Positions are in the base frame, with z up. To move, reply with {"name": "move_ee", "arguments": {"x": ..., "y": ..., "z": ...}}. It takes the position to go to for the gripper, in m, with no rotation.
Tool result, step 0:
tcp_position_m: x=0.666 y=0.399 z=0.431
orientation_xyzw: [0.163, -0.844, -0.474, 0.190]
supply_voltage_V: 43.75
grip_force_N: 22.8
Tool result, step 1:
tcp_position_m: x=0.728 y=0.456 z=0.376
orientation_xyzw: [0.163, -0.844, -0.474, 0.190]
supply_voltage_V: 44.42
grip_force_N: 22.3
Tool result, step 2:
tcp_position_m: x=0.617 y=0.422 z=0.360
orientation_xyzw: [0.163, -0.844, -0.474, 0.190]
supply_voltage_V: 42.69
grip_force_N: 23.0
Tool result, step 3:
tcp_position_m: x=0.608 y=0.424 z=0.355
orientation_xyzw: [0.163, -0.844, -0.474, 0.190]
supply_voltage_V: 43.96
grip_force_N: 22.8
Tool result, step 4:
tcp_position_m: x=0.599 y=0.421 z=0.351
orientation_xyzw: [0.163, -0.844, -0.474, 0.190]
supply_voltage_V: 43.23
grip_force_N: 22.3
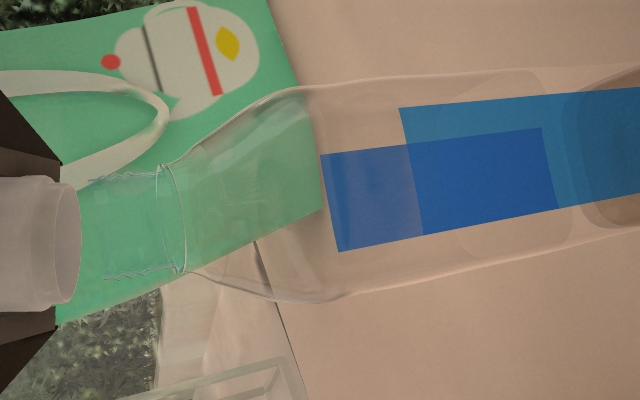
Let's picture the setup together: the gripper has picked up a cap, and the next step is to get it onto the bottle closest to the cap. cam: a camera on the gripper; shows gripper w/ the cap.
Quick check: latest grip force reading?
22.3 N
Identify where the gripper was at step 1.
x=0.728 y=0.456 z=0.376
